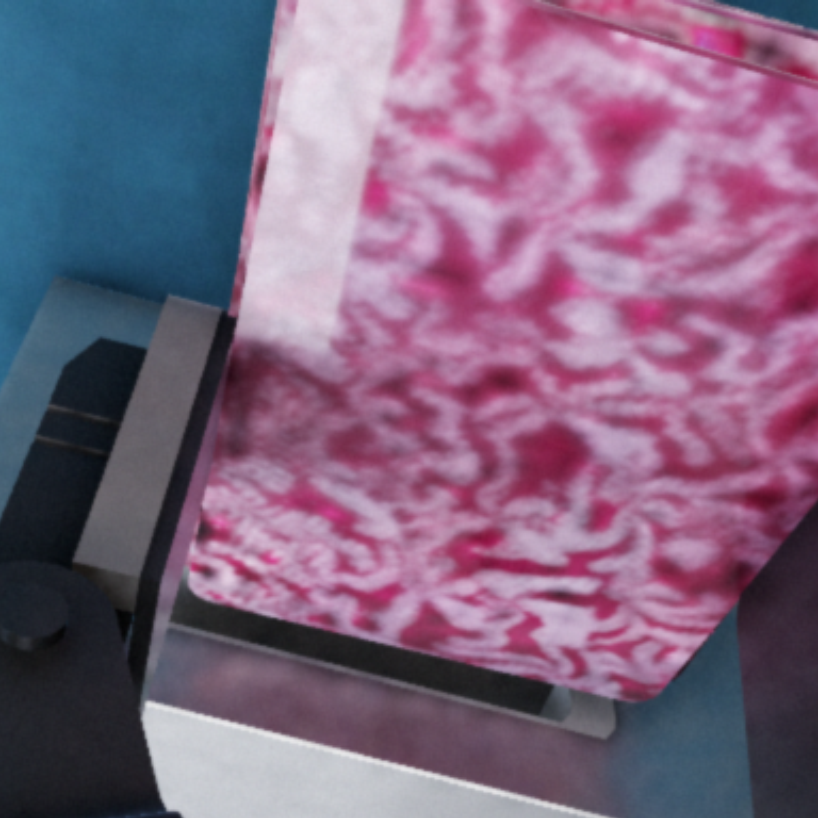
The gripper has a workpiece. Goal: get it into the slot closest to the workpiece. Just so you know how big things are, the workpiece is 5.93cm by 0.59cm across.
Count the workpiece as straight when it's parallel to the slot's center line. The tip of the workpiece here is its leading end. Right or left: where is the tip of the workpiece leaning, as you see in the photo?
left
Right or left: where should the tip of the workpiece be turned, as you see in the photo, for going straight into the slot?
right
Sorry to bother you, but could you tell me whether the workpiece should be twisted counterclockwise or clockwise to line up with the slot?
Clockwise
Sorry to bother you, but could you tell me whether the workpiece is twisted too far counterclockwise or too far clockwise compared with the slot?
Counterclockwise
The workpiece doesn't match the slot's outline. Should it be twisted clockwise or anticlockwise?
clockwise
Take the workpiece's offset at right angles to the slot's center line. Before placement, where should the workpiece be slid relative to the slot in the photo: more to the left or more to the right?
It should be slid more to the left.
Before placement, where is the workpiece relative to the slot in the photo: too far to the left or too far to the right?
It's too far to the right.
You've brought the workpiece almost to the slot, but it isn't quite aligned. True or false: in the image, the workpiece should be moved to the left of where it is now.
True
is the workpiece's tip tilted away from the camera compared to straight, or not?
yes
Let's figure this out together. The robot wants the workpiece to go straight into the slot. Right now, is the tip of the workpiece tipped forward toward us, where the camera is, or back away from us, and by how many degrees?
Back away from us, 6.0 degrees.
